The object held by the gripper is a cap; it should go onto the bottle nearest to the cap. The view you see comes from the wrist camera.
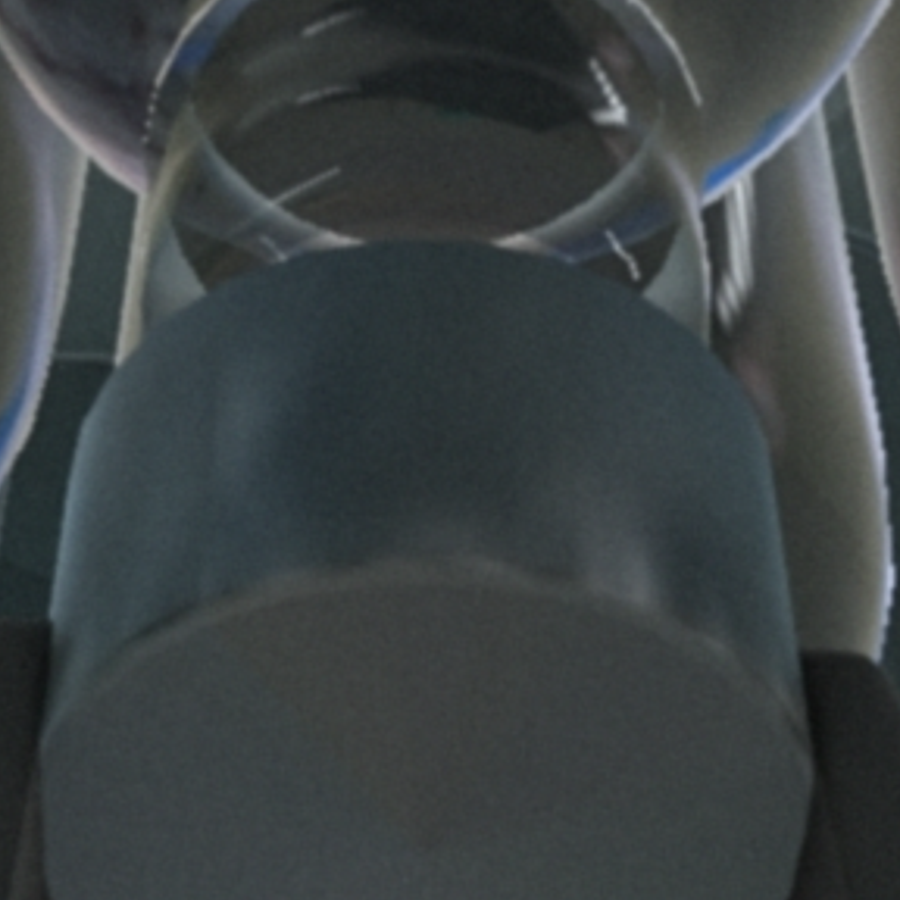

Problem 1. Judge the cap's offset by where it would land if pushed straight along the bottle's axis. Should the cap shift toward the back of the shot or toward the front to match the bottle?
Toward the back

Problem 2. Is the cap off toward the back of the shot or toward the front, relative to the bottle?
Toward the front
